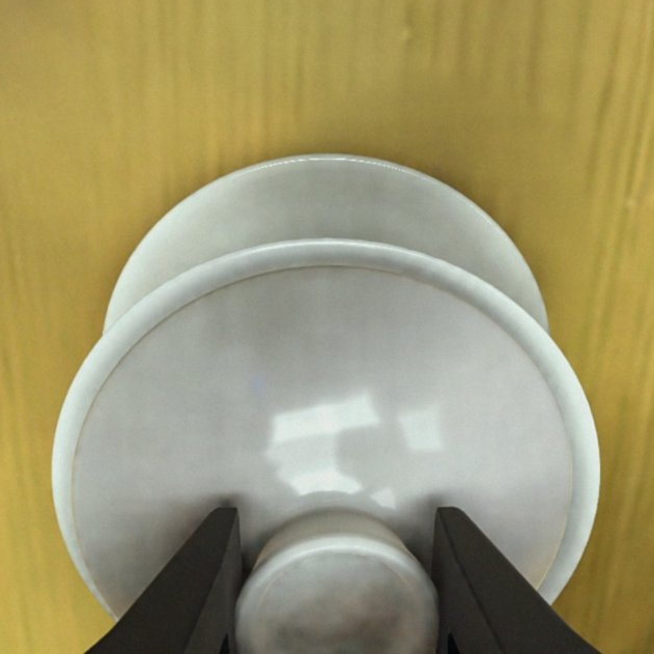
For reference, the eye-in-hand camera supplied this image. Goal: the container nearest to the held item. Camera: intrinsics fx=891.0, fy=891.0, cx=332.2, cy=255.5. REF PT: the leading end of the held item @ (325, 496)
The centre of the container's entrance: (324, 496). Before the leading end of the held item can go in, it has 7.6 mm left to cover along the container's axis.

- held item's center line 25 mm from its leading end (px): (336, 611)
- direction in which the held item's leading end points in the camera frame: [-0.06, -0.31, 0.95]
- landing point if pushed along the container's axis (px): (325, 468)
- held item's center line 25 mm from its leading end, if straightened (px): (325, 616)

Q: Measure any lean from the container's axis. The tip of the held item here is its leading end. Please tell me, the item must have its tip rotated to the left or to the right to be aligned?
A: To the right.

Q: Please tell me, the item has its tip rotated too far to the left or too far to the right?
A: Too far to the left.

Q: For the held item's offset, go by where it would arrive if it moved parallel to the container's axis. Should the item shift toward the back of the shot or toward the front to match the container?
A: Toward the back

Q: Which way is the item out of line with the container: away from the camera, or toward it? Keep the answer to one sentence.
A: It is out of line toward the camera.

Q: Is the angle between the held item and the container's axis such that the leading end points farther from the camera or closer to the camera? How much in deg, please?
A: farther, 2 degrees

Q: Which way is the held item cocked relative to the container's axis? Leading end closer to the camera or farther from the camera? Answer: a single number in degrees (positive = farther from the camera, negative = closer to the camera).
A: 2
